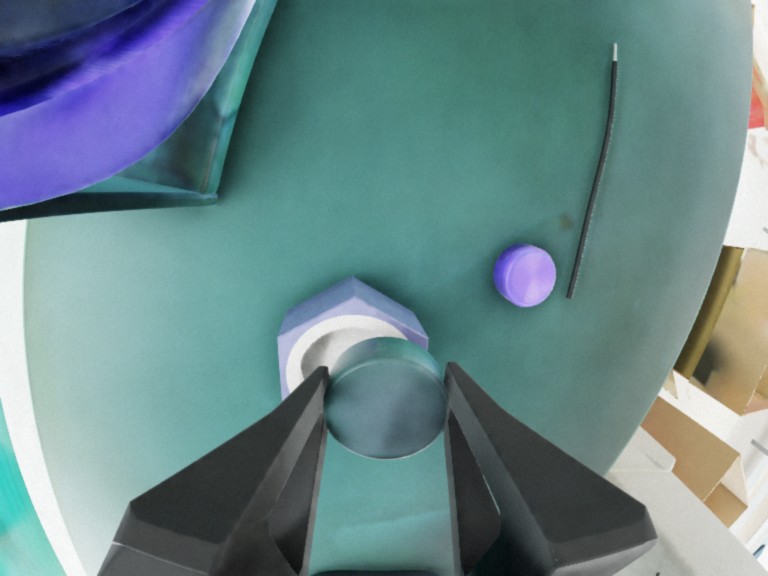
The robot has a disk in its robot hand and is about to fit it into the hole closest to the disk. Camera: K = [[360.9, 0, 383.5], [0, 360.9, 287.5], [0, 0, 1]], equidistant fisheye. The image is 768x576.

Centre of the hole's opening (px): (353, 377)
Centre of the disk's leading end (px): (385, 388)
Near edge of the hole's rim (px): (343, 328)
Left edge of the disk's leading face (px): (329, 393)
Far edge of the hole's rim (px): (361, 420)
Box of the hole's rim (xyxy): [298, 327, 406, 420]
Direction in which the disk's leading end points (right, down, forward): [0.00, -0.28, 0.96]
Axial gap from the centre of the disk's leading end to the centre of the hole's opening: 12 mm
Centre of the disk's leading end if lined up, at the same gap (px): (354, 394)
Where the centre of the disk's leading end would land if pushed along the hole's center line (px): (381, 371)
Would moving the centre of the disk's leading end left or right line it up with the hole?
Left
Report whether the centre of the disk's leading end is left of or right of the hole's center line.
Right
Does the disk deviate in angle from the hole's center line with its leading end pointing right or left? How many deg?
Right, 7 deg
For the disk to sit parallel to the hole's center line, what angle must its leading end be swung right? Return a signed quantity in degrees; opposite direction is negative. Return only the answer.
-7
